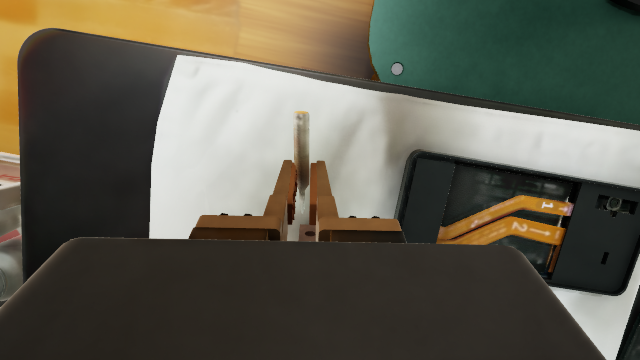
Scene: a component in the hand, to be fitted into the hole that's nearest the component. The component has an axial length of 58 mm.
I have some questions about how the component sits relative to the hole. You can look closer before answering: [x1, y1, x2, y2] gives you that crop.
[220, 140, 370, 290]
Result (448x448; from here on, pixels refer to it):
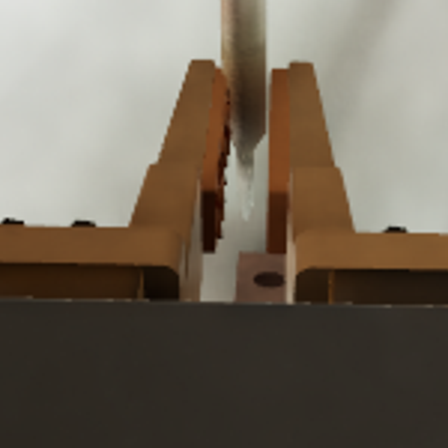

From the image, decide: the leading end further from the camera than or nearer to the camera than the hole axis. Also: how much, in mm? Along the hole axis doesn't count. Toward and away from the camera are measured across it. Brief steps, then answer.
Leading end at (245, 218), hole at (269, 280)
Gap along the axis ≈ 34.2 mm
Pushed straight in, it lands at (248, 344)
Its miss has a component of 64.1 px nearer to the camera
Scale that way ≈ 3.47 px/mm
Offset = 64.1 / 3.47 = 18.5 mm
Answer: 18.5 mm nearer

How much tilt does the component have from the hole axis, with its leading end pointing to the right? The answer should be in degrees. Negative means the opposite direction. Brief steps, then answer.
Leading end at (245, 218)
30 mm back along its center line: (244, 75)
If it were straight, that would be at (243, 82)
The difference has a component of 1.1 px to the right
At about 5.98 px/mm, that's 1.1 / 5.98 = 0.2 mm
Its tail end leans asin(0.2 / 30) = 0° that way
Answer: 0

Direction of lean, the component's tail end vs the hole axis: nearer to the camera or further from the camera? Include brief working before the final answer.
Leading end at (245, 218)
30 mm back along its center line: (244, 75)
If it were straight, that would be at (243, 82)
The difference has a component of 7.7 px further from the camera
At about 3.23 px/mm, that's 7.7 / 3.23 = 2.4 mm
Its tail end leans asin(2.4 / 30) = 5° that way, so its leading end points nearer to the camera
Answer: further

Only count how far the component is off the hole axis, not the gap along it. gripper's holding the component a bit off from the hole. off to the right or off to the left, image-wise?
to the left

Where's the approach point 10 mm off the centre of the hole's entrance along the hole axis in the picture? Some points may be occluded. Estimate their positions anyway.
(269, 246)

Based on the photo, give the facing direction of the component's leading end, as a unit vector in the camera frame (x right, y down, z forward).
[-0.02, 0.86, 0.51]

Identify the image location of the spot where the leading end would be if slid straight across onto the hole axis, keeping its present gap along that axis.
(269, 157)
